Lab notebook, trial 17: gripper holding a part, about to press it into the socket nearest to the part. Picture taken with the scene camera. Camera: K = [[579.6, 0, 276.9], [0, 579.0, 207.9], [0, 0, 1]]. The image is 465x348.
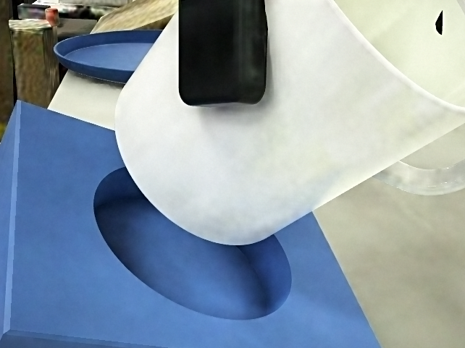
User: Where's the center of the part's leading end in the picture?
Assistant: (209, 152)
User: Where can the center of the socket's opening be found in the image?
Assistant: (199, 234)
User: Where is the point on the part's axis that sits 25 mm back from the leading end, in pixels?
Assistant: (256, 109)
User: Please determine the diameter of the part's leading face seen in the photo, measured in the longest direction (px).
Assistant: 209 px
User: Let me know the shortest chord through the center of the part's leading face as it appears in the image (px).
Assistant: 139 px
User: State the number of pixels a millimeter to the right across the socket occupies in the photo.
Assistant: 3.1
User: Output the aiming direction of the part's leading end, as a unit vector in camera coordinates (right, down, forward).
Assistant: [-0.62, 0.44, 0.65]
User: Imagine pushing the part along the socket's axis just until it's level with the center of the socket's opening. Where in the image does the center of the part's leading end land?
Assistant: (180, 201)
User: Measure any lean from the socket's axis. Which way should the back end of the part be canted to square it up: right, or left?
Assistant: It should be canted left.
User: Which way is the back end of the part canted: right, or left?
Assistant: It's canted right.
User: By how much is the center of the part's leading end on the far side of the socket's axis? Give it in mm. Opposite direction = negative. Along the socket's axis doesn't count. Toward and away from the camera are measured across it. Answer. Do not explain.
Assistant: 12
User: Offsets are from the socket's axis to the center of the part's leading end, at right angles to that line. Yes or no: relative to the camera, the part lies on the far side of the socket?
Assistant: Yes
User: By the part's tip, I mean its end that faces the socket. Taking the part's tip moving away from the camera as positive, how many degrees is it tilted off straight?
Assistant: 16.9°
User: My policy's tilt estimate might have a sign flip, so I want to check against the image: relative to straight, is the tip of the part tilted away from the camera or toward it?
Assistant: The tip is tilted away from the camera.
